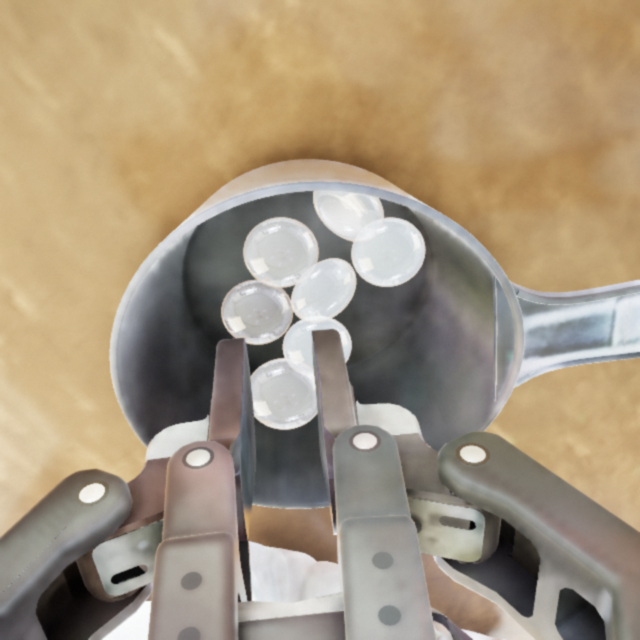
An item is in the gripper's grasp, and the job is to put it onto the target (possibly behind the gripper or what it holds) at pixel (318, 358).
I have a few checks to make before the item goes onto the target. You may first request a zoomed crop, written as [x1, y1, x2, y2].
[200, 300, 380, 480]
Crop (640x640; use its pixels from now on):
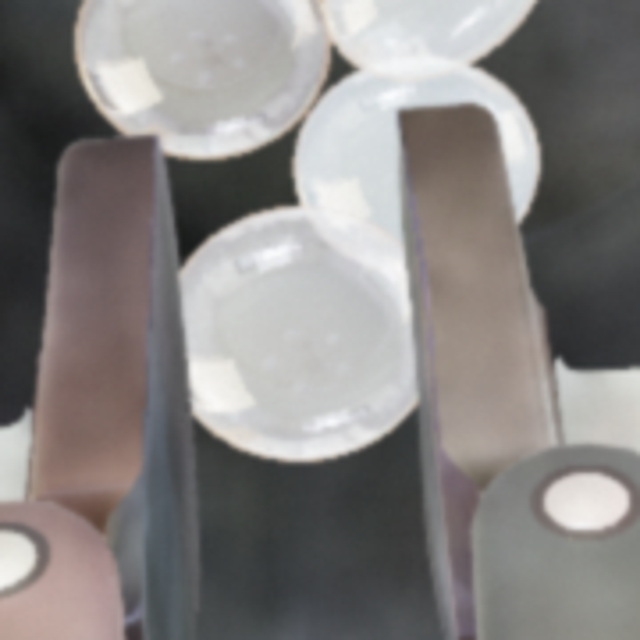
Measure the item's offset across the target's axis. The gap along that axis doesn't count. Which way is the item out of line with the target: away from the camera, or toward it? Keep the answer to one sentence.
It is out of line toward the camera.
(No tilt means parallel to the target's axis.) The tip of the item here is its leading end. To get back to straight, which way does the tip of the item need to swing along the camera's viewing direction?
Toward the camera
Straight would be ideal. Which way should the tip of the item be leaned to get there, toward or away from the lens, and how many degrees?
Toward the lens, 7°
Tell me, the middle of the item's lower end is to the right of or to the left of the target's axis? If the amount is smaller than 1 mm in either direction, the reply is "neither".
left
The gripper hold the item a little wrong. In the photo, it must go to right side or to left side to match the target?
Right side
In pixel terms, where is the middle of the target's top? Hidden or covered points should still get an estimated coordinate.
(422, 207)
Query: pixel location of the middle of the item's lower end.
(301, 309)
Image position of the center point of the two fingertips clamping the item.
(293, 244)
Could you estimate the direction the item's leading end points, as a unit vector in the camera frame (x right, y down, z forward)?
[-0.07, -0.43, 0.90]
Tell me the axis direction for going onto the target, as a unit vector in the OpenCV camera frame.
[-0.07, -0.53, 0.84]
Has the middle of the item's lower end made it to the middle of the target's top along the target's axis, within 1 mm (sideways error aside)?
no
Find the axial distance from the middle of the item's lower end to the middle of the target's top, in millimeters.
16.3
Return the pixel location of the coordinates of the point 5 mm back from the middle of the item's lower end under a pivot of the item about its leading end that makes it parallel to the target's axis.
(303, 354)
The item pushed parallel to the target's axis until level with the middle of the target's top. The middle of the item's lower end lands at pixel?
(294, 177)
